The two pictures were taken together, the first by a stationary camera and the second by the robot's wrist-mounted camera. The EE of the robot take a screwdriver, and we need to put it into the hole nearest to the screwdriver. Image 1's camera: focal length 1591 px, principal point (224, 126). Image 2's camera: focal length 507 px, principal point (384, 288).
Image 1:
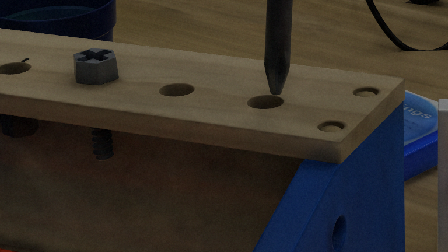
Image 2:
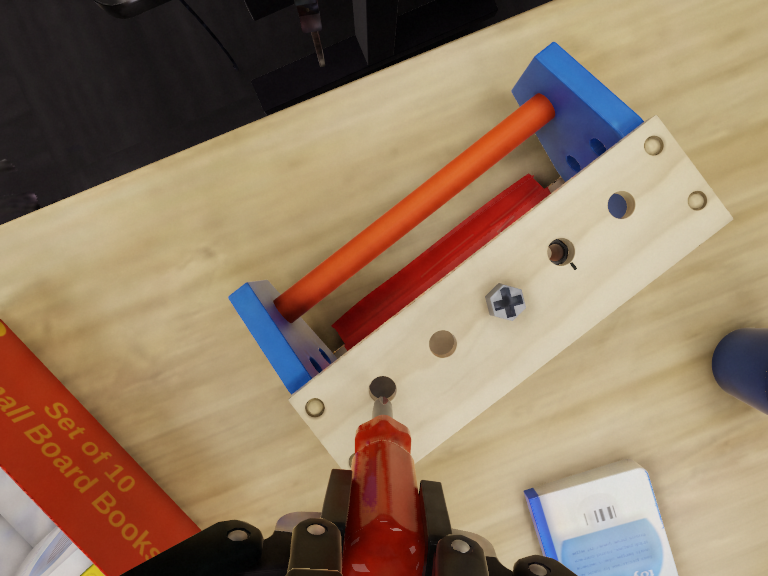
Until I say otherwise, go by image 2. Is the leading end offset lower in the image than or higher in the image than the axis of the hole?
lower
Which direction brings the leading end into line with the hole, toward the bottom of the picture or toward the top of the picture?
up
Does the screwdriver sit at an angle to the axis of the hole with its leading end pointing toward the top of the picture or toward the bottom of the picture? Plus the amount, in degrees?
up, 5 degrees
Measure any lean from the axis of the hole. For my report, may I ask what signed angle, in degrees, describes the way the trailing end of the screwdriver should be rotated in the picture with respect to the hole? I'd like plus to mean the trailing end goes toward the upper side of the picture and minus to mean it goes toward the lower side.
+5°
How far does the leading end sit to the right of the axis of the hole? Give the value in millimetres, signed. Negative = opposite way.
0
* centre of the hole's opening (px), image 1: (265, 101)
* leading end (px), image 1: (275, 93)
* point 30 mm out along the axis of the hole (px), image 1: (261, 31)
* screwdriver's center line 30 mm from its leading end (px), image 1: (278, 22)
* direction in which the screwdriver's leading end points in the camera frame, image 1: [-0.03, 0.93, 0.36]
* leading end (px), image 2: (382, 399)
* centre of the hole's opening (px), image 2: (382, 389)
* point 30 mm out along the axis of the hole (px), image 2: (383, 405)
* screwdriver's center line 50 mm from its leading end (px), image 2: (382, 439)
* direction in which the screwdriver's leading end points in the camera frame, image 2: [-0.01, -0.13, 0.99]
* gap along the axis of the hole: 2 mm
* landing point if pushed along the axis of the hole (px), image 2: (382, 398)
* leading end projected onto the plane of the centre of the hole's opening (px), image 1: (276, 99)
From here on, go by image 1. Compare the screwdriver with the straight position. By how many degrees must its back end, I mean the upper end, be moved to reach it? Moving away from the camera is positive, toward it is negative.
-2°
